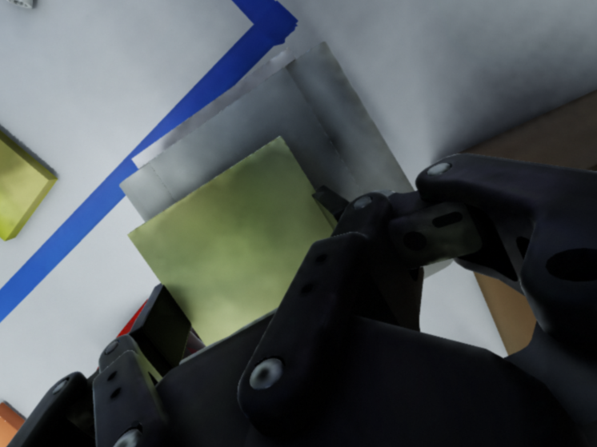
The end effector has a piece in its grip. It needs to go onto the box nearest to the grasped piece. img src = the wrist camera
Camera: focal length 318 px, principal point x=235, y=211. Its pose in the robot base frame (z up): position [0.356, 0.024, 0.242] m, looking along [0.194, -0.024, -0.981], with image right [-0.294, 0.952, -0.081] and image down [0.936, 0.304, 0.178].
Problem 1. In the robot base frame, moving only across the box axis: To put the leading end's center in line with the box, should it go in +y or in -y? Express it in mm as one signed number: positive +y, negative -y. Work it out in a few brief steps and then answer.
Move right ≈ 12.1 mm, along [-0.30, 0.96, 0.00]
Move down in the image ≈ -15.8 mm, along [0.96, 0.30, 0.00]
y: 12.1 × 0.96 + -15.8 × 0.3 = 6.9 mm
Answer: 6.9
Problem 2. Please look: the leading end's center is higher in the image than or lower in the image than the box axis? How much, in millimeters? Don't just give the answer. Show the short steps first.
Leading end at x=251, y=255, box at x=278, y=219
Gap along the axis ≈ 4.9 mm
Pushed straight on, it lands at x=251, y=252
Its miss has a component of 33.3 px down in the image
Scale that way ≈ 2.12 px/mm
Offset = 33.3 / 2.12 = 15.7 mm
Answer: 15.7 mm lower
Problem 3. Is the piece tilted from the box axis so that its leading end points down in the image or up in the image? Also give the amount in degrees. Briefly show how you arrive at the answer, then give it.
Leading end at x=251, y=255
10 mm back along its center line: x=250, y=262
If it were straight, that would be at x=250, y=262
The difference has a component of 0.2 px down in the image
At about 2.28 px/mm, that's 0.2 / 2.28 = 0.1 mm
Its tail end leans asin(0.1 / 10) = 1° that way, so its leading end points up in the image
Answer: 1° up
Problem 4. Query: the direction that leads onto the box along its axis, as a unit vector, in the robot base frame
[0.00, 0.00, -1.00]
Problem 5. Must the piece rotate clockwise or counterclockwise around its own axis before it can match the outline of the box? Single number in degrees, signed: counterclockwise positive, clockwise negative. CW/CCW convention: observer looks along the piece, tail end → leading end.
1
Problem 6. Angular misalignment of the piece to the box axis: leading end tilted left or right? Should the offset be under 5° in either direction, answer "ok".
ok
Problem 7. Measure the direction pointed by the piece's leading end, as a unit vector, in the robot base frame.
[-0.01, 0.01, -1.00]
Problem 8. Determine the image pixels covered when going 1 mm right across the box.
2.2
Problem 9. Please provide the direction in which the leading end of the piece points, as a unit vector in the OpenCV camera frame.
[0.09, -0.19, 0.98]
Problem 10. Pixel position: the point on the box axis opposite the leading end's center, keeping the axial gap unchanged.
x=279, y=221
